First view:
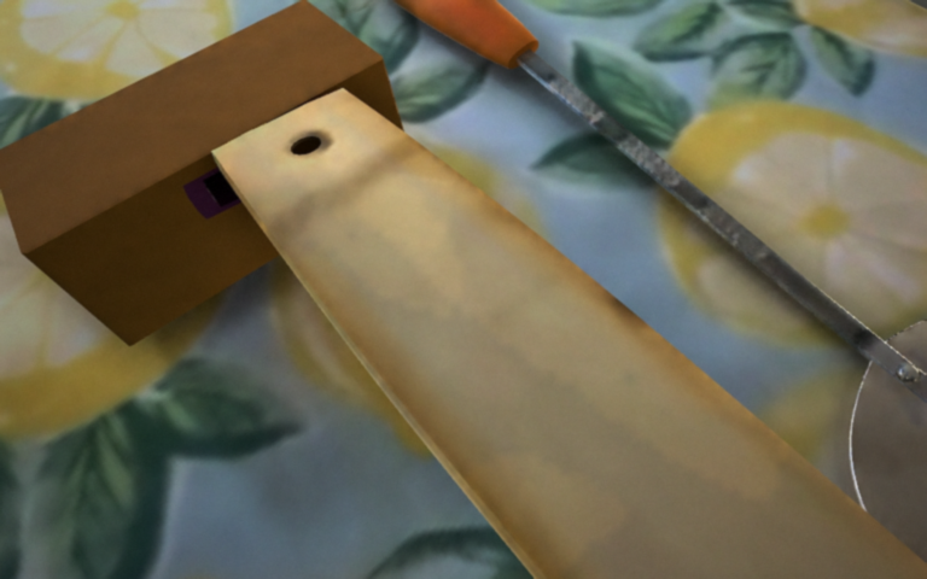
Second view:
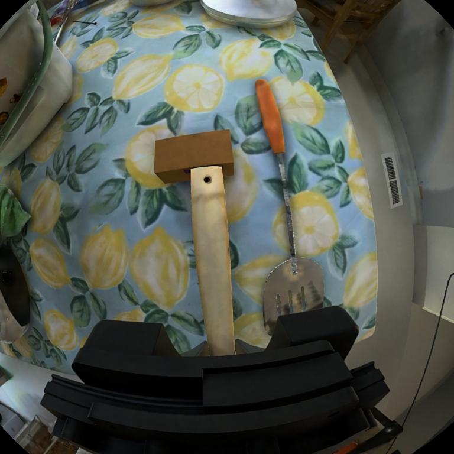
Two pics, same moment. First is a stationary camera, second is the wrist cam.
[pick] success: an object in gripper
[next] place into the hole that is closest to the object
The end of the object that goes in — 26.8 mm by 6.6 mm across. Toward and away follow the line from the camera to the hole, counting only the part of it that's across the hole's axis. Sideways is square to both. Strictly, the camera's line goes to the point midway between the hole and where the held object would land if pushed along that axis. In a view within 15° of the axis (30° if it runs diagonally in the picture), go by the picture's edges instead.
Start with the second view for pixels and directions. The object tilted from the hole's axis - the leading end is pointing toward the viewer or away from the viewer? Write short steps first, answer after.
If it were straight, the object would be seen about 65° from end-on
It's seen about 60° from end-on
Its tail end leans 65 - 60 = 5° toward the viewer, so its leading end points away from the viewer
So: Away
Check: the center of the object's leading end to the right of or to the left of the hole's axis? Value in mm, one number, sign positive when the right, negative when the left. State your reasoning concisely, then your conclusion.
Leading end at [205, 167], hole at [203, 169]
Gap along the axis ≈ 1.3 mm
Pushed straight in, it lands at [205, 166]
Its miss has a component of 1.9 px to the right
Scale that way ≈ 1.16 px/mm
Offset = 1.9 / 1.16 = 1.6 mm
So: +1.6
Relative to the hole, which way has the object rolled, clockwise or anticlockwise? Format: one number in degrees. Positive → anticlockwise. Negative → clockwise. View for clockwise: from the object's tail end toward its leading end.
-3
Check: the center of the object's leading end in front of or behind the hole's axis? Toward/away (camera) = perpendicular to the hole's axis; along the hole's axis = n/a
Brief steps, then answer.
The second view: leading end at [205, 167], hole at [203, 169]
The first view: leading end at [279, 131], hole at [278, 158]
Let g be the gap along the axis, d the offset away from the second view's camera, and s the offset to the right in the second view
s ≈ 1.7 mm
In the second view it looks -1.3 mm out along the axis: 0.91 g + 0.42 d = -1.3
In the first view it looks -3.3 mm out along the axis: 0.59 g + 0.77 d + 0.25 s = -3.3
Solving: g = 1.2 mm, d = -5.8 mm
So: In front
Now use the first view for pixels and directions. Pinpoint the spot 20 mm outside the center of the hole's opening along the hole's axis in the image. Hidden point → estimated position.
[327, 214]
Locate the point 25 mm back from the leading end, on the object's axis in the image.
[343, 193]
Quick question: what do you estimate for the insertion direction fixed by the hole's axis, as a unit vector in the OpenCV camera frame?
[-0.59, -0.59, 0.55]
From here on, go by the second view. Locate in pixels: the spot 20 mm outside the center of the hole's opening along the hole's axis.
[205, 190]
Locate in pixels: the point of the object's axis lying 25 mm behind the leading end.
[207, 194]
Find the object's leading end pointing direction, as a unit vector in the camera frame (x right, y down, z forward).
[-0.10, -0.97, 0.22]
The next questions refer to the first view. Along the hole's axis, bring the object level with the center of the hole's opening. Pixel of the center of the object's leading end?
[276, 128]
